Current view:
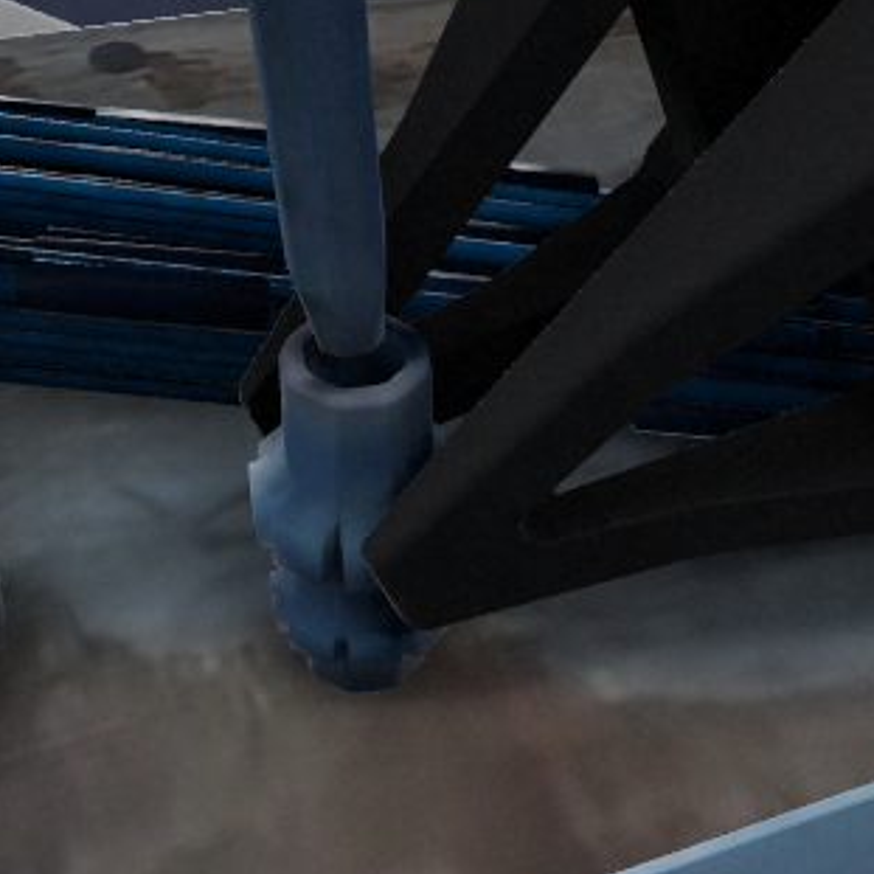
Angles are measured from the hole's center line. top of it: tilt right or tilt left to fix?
right
